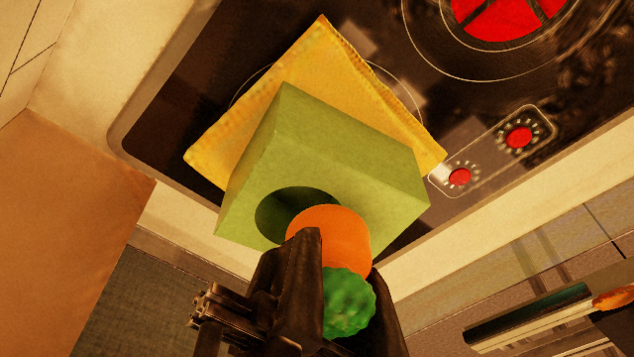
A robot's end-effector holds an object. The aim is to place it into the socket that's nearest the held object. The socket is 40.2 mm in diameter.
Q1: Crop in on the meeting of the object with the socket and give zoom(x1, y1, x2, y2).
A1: zoom(180, 87, 450, 357)
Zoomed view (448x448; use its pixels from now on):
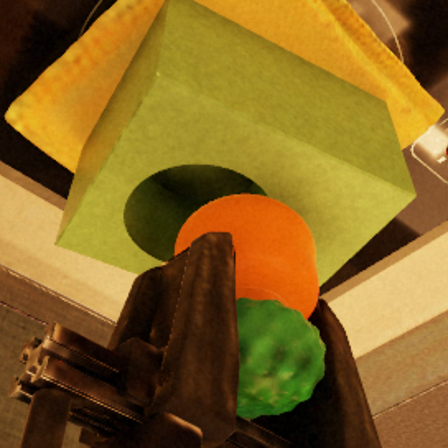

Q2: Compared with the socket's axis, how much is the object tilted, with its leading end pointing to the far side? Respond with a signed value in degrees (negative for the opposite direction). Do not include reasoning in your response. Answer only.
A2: 1

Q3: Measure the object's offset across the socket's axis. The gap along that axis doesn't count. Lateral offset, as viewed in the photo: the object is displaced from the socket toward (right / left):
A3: Right

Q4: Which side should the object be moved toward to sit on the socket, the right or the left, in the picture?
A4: left

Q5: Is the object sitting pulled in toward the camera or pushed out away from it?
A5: Pushed out away from the camera, 5 mm.

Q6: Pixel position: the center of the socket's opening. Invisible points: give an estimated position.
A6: [199, 221]

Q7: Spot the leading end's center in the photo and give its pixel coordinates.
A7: [244, 236]

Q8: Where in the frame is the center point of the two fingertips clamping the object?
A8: [241, 279]

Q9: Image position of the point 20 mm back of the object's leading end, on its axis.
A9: [245, 296]

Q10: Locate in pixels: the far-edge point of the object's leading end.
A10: [242, 277]

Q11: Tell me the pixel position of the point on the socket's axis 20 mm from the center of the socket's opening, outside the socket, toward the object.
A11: [196, 281]

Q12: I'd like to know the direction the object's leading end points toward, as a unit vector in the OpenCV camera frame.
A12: [0.00, -0.63, 0.78]

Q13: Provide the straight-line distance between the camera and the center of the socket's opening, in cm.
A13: 17.0 cm

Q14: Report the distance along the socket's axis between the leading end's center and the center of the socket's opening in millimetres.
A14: 1 mm

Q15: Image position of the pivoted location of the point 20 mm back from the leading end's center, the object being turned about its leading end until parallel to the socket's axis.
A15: [245, 297]

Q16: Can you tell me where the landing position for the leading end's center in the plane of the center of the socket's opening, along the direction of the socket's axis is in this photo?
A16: [244, 234]

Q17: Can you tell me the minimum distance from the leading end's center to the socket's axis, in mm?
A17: 13
